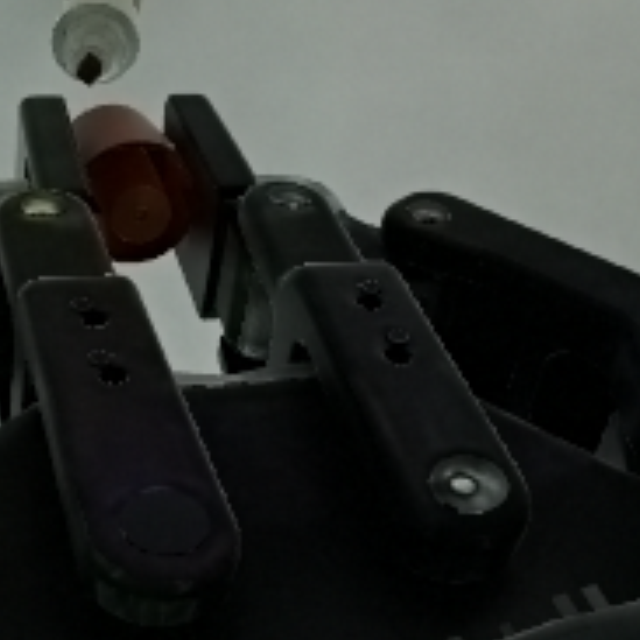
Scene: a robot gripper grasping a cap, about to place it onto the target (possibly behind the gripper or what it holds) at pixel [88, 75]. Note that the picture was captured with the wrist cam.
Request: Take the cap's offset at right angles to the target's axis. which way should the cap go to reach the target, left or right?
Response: left

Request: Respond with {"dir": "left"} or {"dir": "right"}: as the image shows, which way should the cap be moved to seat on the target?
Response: {"dir": "left"}

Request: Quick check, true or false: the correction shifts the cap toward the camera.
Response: True

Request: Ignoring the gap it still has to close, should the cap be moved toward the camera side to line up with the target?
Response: Yes

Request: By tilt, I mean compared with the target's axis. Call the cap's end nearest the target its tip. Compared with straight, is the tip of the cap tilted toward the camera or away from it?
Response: The tip is tilted 11° away from the camera.

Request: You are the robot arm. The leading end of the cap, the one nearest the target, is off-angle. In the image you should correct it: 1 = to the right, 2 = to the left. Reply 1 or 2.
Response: 1

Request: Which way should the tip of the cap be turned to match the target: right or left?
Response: Right

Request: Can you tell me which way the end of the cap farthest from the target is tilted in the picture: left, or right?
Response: Right
